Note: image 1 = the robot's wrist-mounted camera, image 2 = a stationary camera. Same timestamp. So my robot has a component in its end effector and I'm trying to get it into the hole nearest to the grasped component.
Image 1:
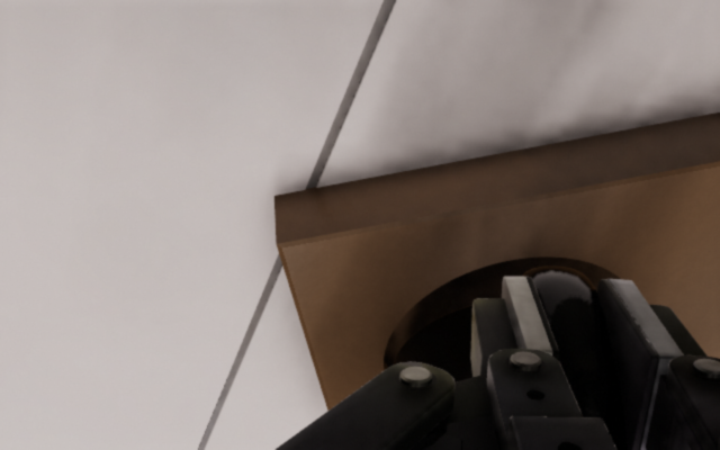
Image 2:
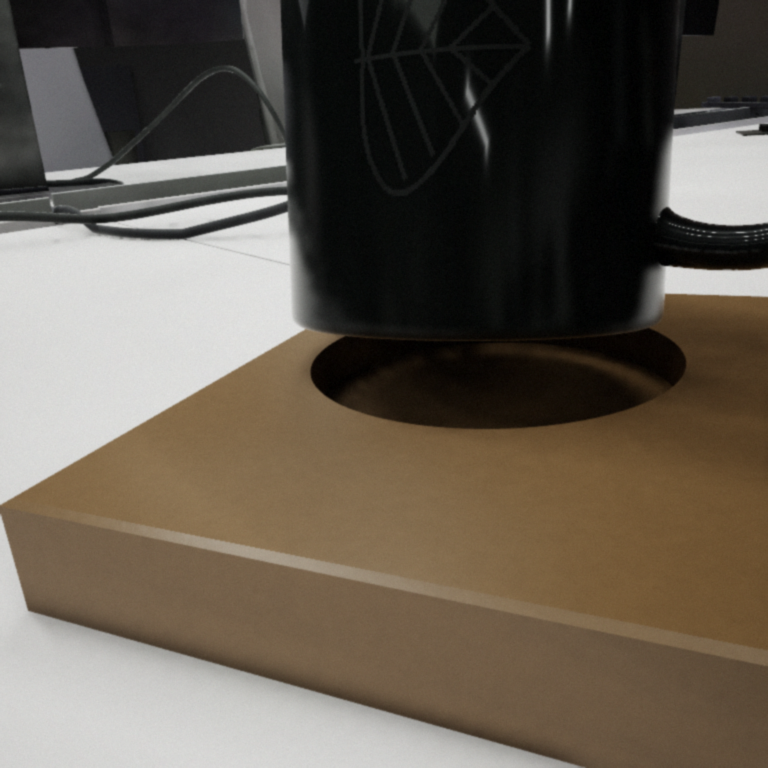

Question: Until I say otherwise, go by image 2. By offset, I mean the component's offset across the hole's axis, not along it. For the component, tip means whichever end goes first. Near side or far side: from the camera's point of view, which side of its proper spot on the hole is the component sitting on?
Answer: Far side
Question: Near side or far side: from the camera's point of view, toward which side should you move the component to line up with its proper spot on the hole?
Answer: Near side
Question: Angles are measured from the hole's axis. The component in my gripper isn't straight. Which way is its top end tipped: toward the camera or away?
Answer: Away from the camera.
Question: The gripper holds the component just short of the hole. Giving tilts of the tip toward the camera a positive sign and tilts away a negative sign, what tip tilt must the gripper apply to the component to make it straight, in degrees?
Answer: -10.6°
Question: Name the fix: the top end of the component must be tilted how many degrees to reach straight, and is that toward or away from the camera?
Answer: 10.6 degrees toward the camera
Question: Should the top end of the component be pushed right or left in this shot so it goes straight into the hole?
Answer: Left.
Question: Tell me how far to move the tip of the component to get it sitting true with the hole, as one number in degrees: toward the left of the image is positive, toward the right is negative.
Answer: -2.0°
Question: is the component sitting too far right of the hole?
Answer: no
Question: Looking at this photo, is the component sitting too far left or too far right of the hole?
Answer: It's sitting too far left.
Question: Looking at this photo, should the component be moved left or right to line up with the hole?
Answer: It should be moved right.
